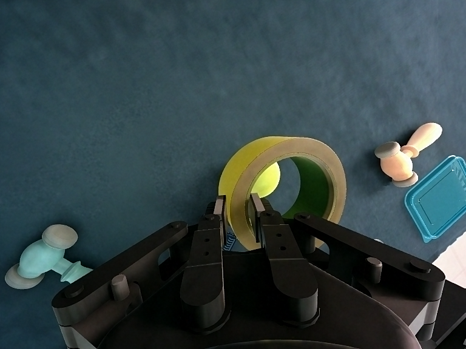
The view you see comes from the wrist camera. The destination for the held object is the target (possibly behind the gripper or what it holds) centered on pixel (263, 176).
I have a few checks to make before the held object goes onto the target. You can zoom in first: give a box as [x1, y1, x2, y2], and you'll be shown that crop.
[200, 110, 360, 270]
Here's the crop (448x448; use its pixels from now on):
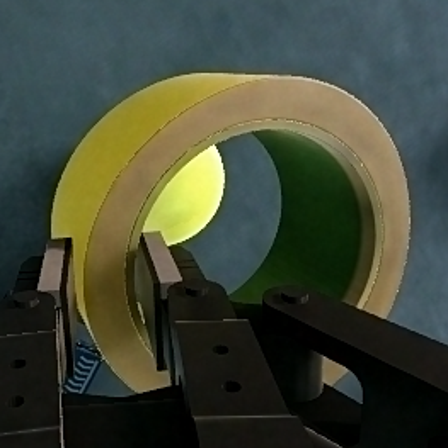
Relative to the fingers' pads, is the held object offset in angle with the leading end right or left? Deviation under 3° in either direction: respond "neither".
left
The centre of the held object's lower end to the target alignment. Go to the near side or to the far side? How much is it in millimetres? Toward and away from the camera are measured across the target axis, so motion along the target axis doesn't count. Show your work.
Leading end at (190, 214), target at (176, 184)
Gap along the axis ≈ 31.2 mm
Pushed straight on, it lands at (164, 205)
Its miss has a component of 6.3 px to the near side
Scale that way ≈ 2.24 px/mm
Offset = 6.3 / 2.24 = 2.8 mm
So: far side, 2.8 mm
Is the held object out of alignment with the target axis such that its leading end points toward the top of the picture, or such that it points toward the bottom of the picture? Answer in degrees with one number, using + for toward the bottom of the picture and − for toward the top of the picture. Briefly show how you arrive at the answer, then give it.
Leading end at (190, 214)
30 mm back along its center line: (229, 239)
If it were straight, that would be at (223, 226)
The difference has a component of 11.3 px toward the bottom of the picture
At about 3.15 px/mm, that's 11.3 / 3.15 = 3.6 mm
Its rear end leans asin(3.6 / 30) = 7° that way, so its leading end points toward the top of the picture
So: -7
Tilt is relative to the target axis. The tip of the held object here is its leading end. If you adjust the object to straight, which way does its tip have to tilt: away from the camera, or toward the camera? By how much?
Away from the camera, 6 degrees
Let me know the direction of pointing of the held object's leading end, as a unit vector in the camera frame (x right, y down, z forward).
[-0.24, -0.20, 0.95]
